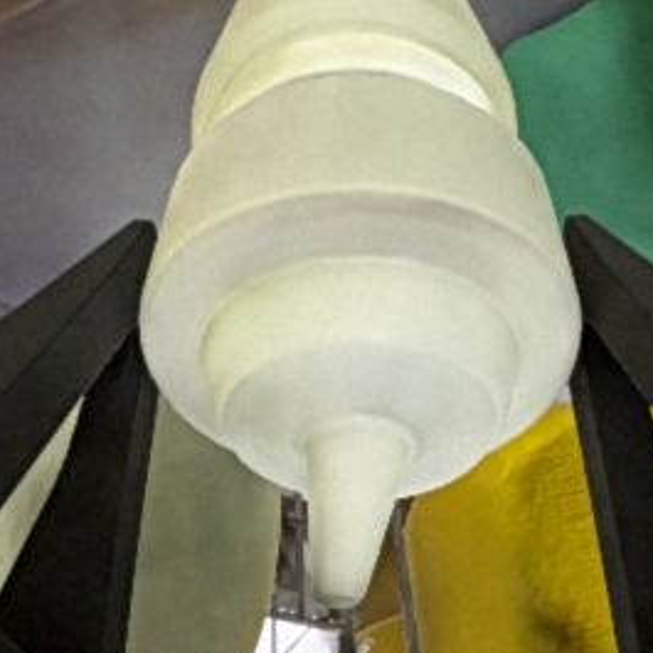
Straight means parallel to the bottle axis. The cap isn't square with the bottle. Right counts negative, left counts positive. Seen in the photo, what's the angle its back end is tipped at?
2°
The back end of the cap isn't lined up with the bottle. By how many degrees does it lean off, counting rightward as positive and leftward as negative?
-2°
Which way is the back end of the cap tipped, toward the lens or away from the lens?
Away from the lens
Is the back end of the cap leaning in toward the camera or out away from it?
away
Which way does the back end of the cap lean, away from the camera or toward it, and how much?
Away from the camera, 7 degrees.
